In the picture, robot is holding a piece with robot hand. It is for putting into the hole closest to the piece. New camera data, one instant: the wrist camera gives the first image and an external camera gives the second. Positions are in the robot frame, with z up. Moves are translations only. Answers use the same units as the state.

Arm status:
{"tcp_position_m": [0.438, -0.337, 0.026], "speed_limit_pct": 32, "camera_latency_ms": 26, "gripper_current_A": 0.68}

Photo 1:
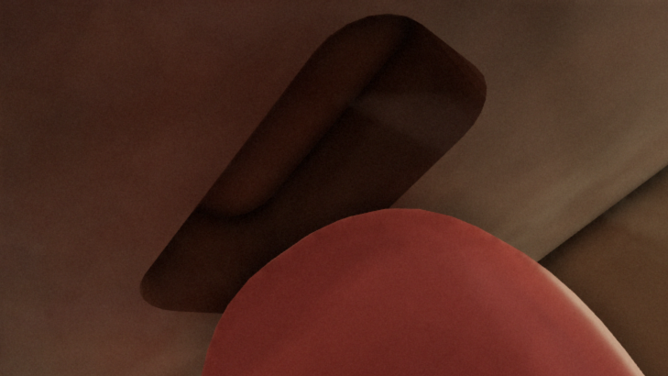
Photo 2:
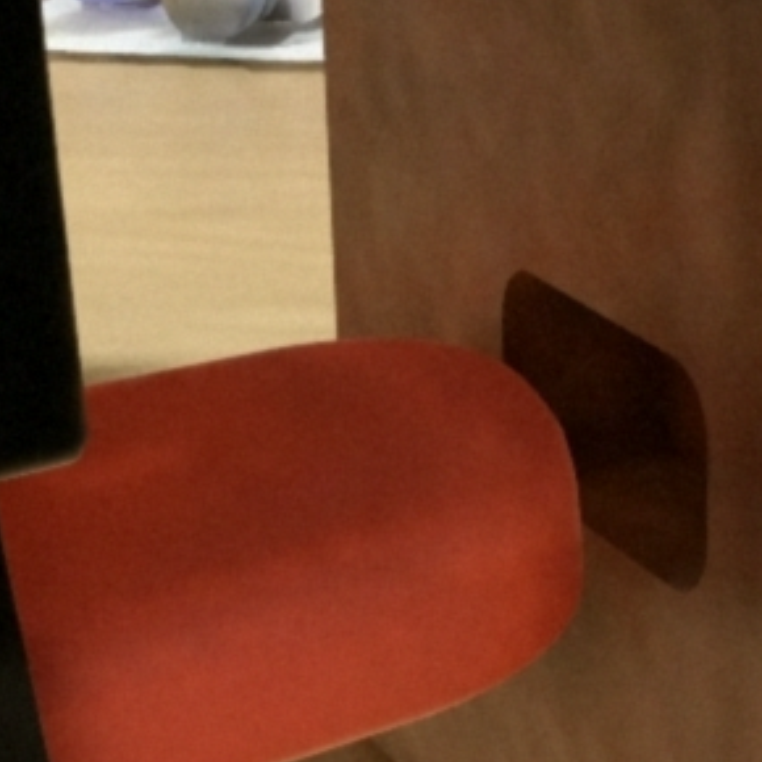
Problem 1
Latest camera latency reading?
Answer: 26 ms

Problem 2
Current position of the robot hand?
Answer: [0.438, -0.337, 0.026]
